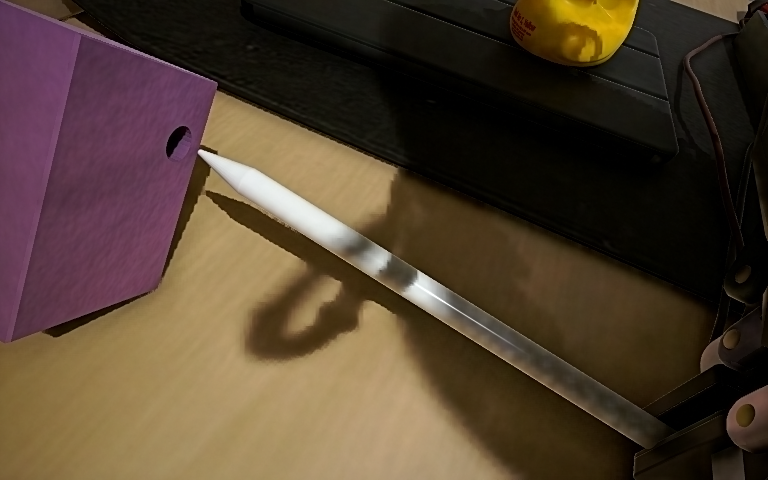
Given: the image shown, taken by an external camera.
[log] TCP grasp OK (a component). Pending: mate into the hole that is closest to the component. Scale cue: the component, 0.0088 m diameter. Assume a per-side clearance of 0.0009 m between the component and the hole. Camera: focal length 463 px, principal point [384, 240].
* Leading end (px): [198, 151]
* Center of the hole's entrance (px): [179, 144]
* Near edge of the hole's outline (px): [168, 139]
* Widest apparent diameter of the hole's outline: 38 px
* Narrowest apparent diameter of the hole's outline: 23 px
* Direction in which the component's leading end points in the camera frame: [-0.85, -0.53, 0.03]
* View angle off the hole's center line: 57°
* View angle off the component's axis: 64°
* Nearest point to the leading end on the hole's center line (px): [186, 147]
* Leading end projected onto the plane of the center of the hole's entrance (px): [191, 148]
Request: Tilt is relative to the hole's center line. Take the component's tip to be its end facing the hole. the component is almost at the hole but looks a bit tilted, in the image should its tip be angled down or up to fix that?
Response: its tip should be angled down.
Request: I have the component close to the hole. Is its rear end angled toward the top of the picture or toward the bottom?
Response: Bottom
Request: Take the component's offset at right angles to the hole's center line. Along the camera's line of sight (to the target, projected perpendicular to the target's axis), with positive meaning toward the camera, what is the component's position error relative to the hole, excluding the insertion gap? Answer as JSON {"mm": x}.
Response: {"mm": -6}
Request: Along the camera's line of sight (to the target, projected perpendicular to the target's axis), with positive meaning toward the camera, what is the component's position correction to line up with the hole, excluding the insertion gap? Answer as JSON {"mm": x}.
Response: {"mm": 6}
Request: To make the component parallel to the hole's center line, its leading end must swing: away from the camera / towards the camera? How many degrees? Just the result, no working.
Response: 5° away
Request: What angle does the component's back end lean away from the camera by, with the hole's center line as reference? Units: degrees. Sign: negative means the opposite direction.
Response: 5
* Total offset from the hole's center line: 6 mm
